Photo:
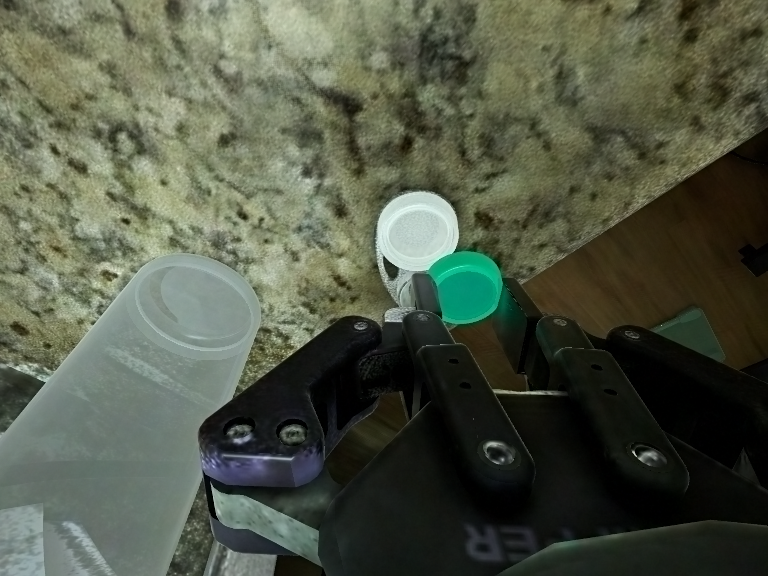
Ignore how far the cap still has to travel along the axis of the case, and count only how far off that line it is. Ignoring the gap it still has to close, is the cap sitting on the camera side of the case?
Yes
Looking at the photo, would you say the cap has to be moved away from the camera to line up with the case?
Yes
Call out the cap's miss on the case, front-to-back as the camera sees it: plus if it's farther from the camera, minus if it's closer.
-8.8 mm
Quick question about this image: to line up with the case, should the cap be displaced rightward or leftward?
It should be displaced leftward.
